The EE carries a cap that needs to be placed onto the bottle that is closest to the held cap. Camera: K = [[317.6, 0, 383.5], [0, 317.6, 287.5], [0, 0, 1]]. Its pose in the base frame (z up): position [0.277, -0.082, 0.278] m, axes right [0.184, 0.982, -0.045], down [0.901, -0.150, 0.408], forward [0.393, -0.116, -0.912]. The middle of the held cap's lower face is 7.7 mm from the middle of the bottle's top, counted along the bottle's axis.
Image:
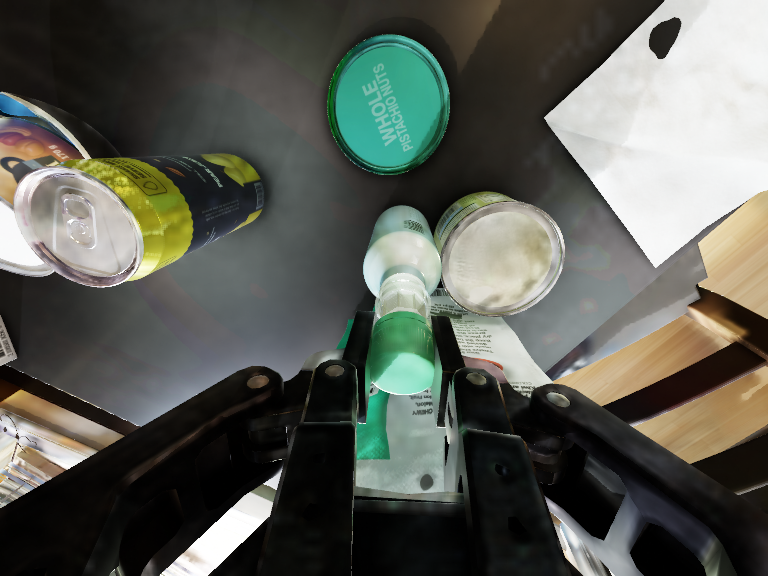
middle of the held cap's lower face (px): x=403, y=334
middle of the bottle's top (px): x=403, y=327
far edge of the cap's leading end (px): x=403, y=355
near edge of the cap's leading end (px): x=402, y=310
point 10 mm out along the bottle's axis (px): x=403, y=341
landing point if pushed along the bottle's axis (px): x=403, y=324

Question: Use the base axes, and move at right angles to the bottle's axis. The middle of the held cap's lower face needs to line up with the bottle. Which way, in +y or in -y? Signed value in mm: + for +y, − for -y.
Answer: -0.2

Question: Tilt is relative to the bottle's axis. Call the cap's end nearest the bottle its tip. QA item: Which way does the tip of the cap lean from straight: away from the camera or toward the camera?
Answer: The tip leans 12.5° toward the camera.

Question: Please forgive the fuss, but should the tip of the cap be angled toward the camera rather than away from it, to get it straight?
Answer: No

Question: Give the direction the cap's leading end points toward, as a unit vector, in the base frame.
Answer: [-0.21, 0.06, -0.98]

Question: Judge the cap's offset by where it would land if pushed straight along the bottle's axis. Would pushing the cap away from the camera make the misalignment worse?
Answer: No

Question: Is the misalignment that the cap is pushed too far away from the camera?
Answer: No

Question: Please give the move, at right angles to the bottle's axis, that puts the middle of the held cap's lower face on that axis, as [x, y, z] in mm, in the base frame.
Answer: [1.6, -0.2, 0.0]
